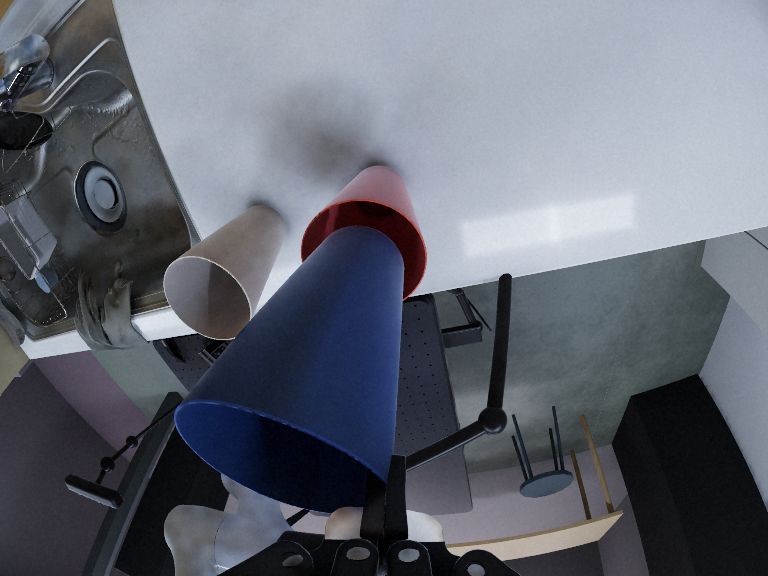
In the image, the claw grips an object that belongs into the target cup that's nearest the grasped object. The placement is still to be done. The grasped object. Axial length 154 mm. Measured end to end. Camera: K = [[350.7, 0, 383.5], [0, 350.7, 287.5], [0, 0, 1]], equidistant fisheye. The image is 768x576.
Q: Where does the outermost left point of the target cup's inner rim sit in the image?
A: (302, 245)
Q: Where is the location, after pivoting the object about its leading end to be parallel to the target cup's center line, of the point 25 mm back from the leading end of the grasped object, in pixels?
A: (356, 282)
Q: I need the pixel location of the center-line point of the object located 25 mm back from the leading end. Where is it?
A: (352, 283)
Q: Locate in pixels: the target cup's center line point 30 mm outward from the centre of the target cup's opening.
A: (357, 282)
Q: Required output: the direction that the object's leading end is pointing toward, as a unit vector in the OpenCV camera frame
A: [0.17, -0.58, 0.80]
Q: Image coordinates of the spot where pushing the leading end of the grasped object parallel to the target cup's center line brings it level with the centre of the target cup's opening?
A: (362, 259)
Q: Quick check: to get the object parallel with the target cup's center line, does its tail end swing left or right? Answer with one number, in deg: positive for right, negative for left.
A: 5
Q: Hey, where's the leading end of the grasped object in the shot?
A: (361, 263)
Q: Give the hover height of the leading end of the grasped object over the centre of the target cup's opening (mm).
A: 5.8
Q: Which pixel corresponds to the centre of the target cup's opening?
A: (362, 259)
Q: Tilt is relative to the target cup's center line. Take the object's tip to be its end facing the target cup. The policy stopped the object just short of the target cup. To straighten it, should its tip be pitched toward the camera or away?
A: Its tip should be pitched away from the camera.
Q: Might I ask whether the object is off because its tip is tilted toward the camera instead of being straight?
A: Yes
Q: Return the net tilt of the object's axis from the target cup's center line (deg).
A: 6
